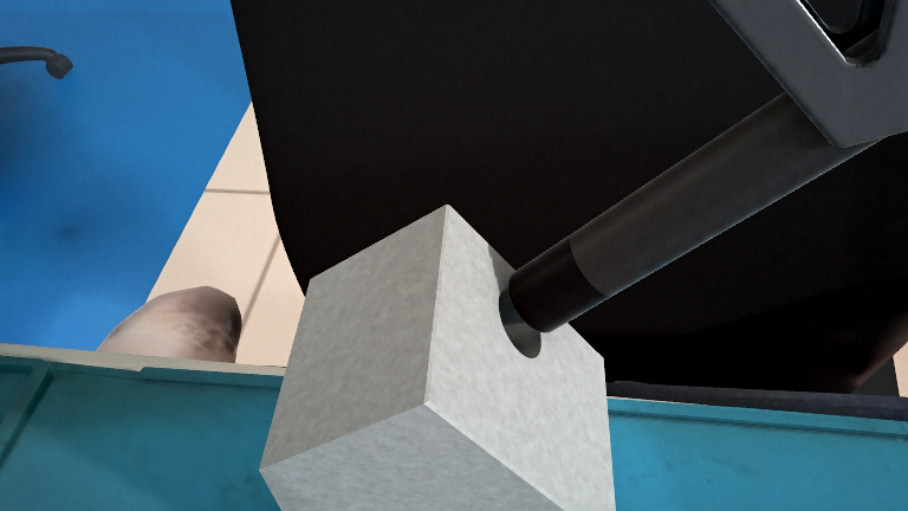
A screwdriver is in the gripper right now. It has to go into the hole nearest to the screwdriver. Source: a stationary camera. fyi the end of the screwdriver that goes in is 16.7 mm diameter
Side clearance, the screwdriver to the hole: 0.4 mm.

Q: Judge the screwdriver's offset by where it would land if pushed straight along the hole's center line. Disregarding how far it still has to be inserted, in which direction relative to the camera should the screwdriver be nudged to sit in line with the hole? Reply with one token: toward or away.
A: toward
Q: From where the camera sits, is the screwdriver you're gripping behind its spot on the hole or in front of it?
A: Behind
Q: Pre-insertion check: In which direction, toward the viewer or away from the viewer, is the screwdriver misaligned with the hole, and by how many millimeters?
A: Away from the viewer, 3.1 mm
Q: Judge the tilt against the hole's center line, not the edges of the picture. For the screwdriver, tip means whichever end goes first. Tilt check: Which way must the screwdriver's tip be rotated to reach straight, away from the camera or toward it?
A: The tip must be rotated 3° toward the camera.
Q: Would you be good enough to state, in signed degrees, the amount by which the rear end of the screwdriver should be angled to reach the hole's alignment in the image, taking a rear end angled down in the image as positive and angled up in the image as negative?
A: +7°
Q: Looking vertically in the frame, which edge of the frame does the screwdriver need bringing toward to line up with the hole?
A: The bottom edge
